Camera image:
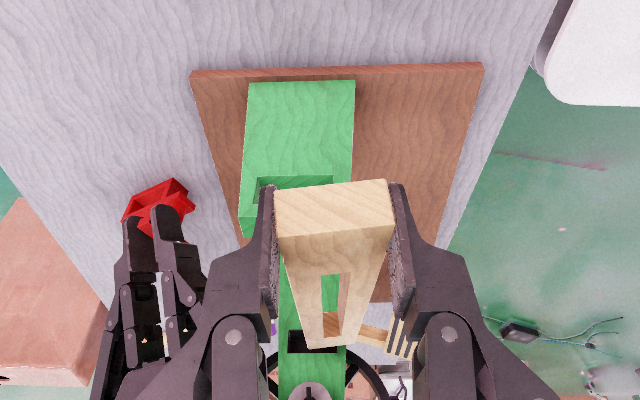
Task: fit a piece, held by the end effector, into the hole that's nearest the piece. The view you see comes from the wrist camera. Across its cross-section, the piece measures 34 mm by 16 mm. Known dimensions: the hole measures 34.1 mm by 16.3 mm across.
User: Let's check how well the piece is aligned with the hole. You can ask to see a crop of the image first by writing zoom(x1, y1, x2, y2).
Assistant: zoom(240, 180, 450, 390)
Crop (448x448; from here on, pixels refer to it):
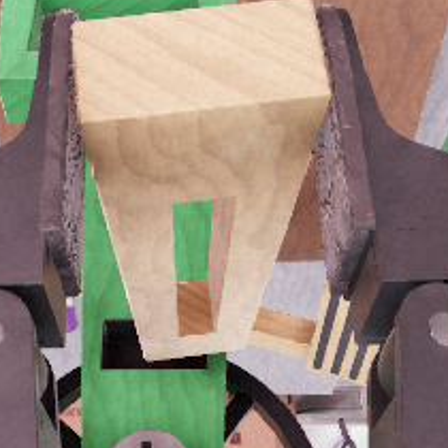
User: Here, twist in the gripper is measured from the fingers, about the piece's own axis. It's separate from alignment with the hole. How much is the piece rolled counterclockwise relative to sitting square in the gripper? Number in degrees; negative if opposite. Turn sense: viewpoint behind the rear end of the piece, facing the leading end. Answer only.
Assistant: 6
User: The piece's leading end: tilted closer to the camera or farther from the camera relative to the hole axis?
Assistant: farther
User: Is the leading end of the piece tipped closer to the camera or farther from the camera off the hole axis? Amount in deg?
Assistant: farther, 14°
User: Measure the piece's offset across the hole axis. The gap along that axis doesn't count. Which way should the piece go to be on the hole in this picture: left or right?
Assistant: left
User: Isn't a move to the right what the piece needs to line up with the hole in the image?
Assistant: No
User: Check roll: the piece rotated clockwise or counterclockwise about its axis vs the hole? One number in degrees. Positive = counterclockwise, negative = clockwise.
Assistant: 7
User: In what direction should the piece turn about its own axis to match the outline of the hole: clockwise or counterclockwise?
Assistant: clockwise
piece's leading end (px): [192, 331]
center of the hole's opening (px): [153, 343]
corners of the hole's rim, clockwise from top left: [104, 320], [203, 319], [204, 367], [101, 368]
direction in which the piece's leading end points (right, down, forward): [0.02, 0.49, 0.87]
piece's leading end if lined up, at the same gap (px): [152, 335]
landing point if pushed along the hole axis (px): [193, 339]
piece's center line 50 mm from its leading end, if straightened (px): [190, 257]
